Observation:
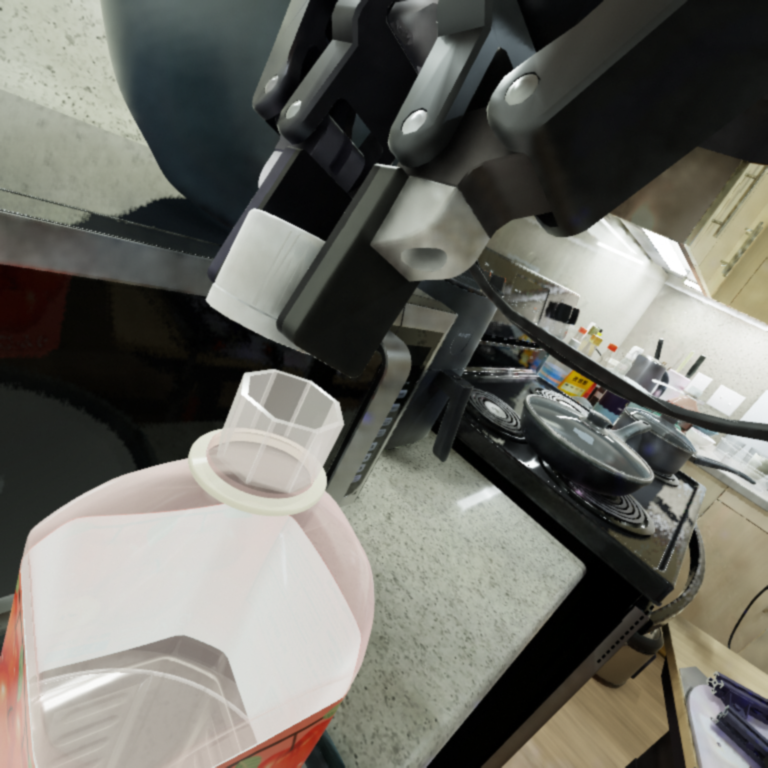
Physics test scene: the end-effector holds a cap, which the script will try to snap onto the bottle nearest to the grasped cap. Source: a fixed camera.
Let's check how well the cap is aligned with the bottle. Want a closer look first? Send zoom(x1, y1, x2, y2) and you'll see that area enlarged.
zoom(110, 150, 400, 440)
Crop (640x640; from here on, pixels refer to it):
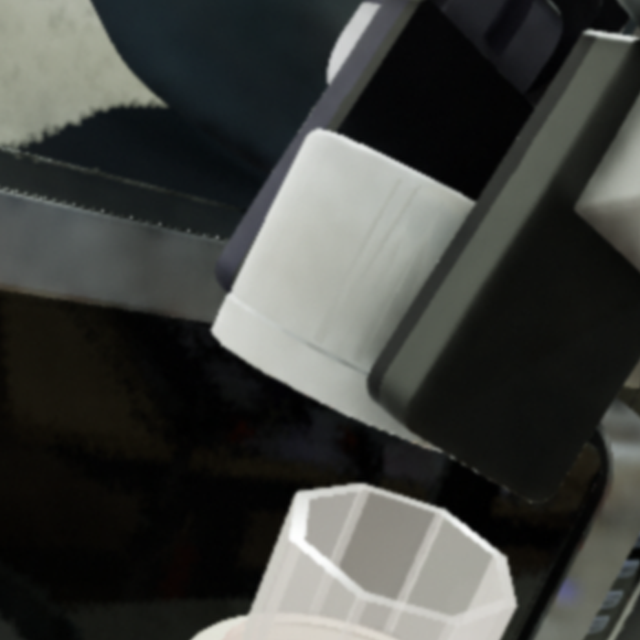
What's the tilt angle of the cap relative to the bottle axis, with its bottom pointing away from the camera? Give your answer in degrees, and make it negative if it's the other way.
-12
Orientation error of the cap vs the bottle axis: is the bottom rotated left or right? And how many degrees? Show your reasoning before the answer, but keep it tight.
Bottom at (360, 403)
20 mm back along its center line: (442, 228)
If it were straight, that would be at (432, 227)
The difference has a component of 8.8 px right
At about 10.33 px/mm, that's 8.8 / 10.33 = 0.9 mm
Its back end leans asin(0.9 / 20) = 3° that way, so its bottom points left
So: 3° left
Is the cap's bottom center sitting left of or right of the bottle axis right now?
left
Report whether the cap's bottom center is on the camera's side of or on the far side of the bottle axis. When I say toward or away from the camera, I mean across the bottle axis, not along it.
far side
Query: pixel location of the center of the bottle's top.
(407, 548)
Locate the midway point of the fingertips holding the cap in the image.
(365, 389)
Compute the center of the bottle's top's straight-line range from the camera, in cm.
10.6 cm
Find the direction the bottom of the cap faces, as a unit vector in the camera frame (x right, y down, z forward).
[-0.46, 0.88, 0.16]
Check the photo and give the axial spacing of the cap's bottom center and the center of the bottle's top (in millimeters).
9.6
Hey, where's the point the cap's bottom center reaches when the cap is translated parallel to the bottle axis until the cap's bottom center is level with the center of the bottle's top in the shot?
(330, 480)
